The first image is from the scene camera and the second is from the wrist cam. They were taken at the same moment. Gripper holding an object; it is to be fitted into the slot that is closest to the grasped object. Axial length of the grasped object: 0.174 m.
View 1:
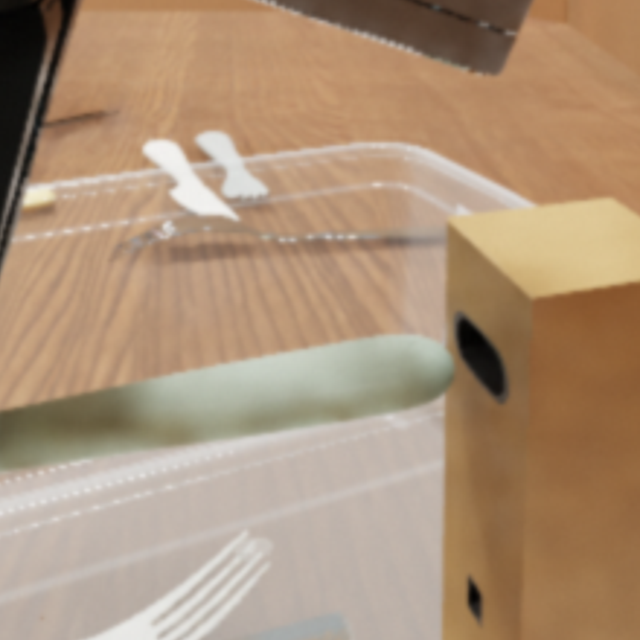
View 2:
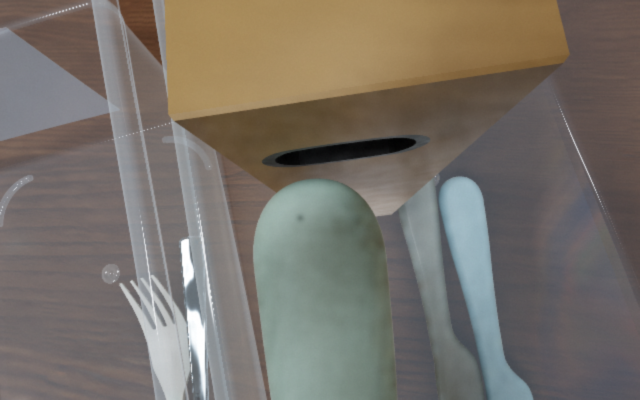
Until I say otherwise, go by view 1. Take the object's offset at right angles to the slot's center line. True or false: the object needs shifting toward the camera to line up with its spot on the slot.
True
